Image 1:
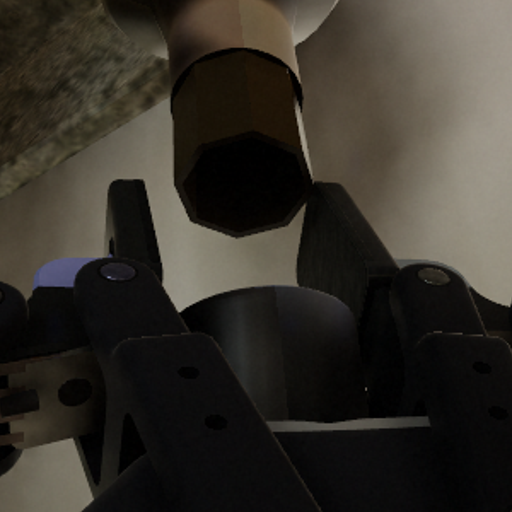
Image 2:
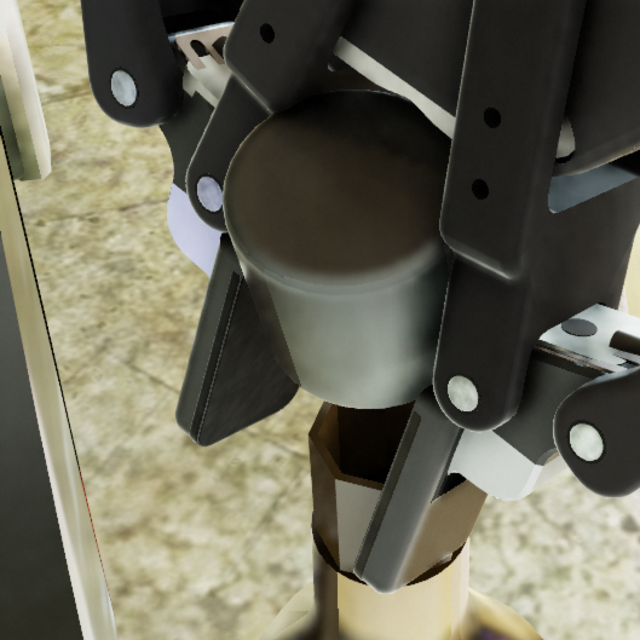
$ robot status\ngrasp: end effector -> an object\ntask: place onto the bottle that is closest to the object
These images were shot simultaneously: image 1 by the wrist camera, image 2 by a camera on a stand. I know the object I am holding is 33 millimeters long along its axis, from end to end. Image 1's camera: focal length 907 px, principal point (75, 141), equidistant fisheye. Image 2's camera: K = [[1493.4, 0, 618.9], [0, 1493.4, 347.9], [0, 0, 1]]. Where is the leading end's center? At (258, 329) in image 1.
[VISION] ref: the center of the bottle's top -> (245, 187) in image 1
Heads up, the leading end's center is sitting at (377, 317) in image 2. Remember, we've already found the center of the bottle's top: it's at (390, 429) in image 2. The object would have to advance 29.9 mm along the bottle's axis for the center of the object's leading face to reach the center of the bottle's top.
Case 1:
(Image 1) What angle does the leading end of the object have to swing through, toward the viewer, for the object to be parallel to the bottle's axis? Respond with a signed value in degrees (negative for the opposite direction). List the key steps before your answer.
If it were straight, the object would be seen about 50° from end-on
It's seen about 63° from end-on
Its back end leans 63 - 50 = 13° away from the viewer, so its leading end points toward the viewer
Final answer: -13
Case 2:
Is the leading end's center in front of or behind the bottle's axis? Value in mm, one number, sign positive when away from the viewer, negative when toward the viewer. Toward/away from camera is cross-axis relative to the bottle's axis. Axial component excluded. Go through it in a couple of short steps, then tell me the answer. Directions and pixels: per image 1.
Image 1: leading end at (258, 329), bottle at (245, 187)
Image 2: leading end at (377, 317), bottle at (390, 429)
Let g be the gap along the axis, d the offset away from image 1's camera, and s the offset to the right in image 1
s ≈ 0.1 mm
In image 1 it looks 22.5 mm out along the axis: 0.66 g + 0.75 d = 22.5
In image 2 it looks 16.0 mm out along the axis: 0.62 g - 0.68 d - 0.4 s = 16.0
Solving: g = 29.9 mm, d = 3.7 mm
Final answer: 3.7
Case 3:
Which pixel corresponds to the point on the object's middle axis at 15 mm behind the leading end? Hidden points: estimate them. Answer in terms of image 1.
(265, 416)
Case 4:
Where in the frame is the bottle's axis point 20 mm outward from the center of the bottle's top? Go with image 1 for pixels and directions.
(252, 268)
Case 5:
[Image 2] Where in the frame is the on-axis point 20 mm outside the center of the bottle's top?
(389, 346)
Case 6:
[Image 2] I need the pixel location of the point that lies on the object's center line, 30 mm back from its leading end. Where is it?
(349, 194)
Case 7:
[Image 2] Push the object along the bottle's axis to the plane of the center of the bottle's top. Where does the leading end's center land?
(379, 445)
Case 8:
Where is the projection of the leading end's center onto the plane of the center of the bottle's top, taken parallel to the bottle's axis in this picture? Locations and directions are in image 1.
(247, 202)
